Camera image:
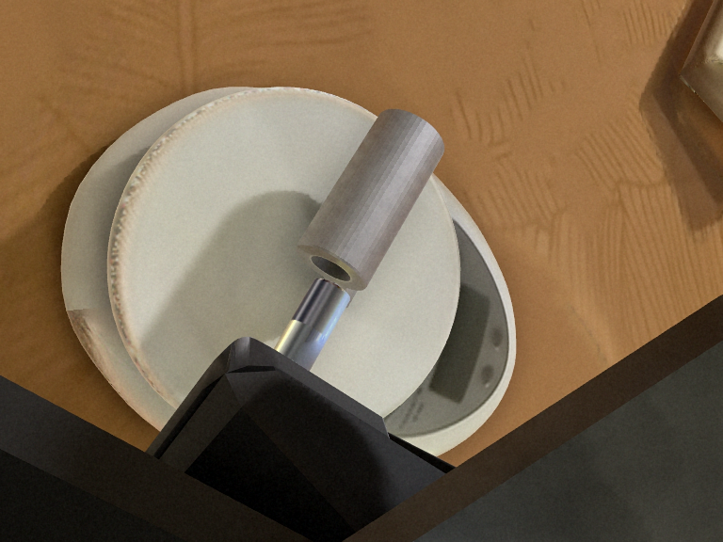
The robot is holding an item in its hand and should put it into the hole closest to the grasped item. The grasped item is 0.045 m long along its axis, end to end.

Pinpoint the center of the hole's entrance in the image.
[330, 268]
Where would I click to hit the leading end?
[334, 284]
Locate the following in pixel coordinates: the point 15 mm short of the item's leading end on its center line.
[303, 337]
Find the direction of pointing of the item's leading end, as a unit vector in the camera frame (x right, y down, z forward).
[0.47, -0.83, 0.31]
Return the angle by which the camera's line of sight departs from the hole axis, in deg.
74
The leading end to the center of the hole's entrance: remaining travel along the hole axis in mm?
5.4 mm
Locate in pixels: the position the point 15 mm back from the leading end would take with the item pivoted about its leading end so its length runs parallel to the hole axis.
[302, 337]
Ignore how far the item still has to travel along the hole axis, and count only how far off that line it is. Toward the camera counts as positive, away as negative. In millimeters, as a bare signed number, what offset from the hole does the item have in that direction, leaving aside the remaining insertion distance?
8.3
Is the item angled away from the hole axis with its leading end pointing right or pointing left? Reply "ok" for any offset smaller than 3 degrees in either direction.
ok
